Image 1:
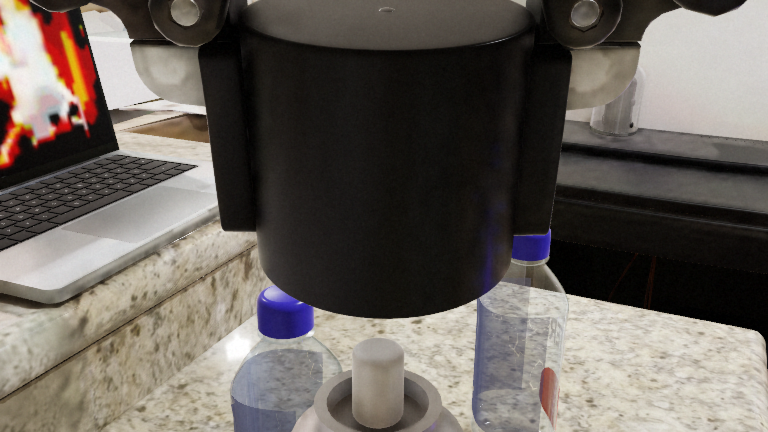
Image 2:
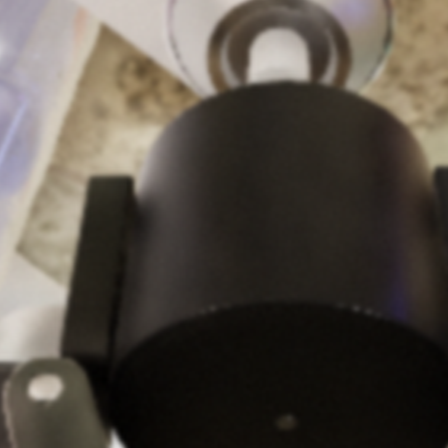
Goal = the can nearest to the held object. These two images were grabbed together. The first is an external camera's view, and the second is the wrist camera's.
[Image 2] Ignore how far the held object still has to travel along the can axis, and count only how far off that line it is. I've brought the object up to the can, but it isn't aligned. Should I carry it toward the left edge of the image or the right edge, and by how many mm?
The left edge, 2 mm

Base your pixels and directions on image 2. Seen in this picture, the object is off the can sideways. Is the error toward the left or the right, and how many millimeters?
Toward the right, 2 mm

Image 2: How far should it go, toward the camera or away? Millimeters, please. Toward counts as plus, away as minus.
+6 mm

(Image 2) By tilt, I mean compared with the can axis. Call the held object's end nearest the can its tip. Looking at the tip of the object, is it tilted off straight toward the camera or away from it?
Toward

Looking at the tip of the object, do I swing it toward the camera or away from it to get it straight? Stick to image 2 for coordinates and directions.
Away

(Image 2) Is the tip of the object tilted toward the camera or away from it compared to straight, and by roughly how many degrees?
Toward the camera, 8.3°
